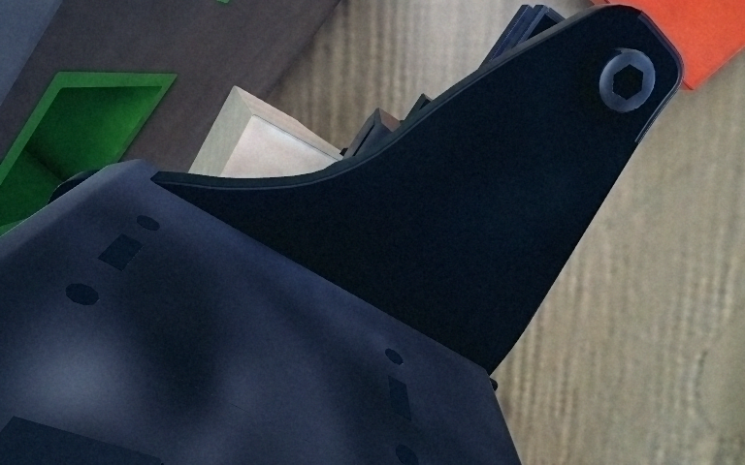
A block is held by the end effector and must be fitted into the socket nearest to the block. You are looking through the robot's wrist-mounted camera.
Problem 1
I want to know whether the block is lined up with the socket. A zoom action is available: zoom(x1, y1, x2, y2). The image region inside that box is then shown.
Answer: zoom(0, 0, 460, 460)
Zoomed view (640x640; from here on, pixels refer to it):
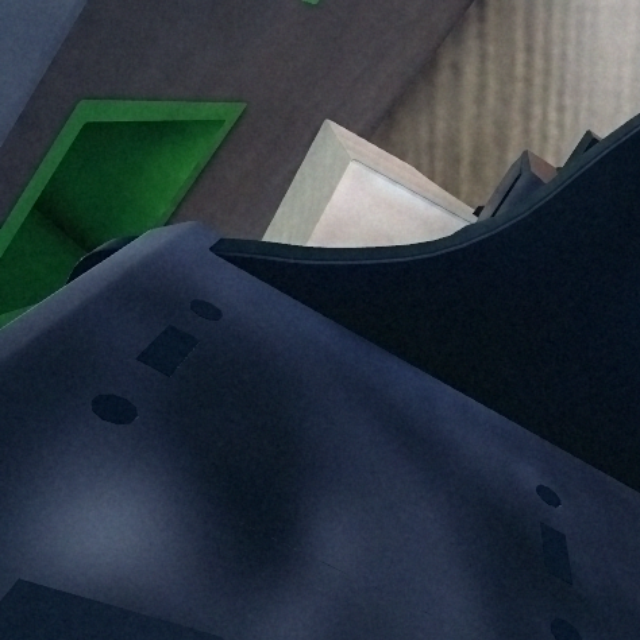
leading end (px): [283, 235]
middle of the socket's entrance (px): [104, 214]
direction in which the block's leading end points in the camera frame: [-0.80, -0.39, -0.46]
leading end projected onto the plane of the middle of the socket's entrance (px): [167, 134]
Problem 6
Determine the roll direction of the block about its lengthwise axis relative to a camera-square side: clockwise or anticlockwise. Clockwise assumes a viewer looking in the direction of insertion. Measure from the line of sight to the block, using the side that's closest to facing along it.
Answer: anticlockwise
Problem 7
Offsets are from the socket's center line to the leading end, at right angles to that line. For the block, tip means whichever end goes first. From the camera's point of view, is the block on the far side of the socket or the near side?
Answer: The near side
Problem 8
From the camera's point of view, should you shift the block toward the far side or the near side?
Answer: The far side
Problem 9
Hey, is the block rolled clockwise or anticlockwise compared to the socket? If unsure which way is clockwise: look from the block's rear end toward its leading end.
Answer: clockwise
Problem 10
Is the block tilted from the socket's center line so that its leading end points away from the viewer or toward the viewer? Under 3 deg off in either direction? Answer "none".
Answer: toward
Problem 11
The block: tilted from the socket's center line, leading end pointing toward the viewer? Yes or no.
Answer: yes
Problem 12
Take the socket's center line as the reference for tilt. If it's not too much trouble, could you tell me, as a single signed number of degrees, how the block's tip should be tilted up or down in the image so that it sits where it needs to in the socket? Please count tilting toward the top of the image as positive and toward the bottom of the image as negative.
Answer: +18°
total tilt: 29 deg
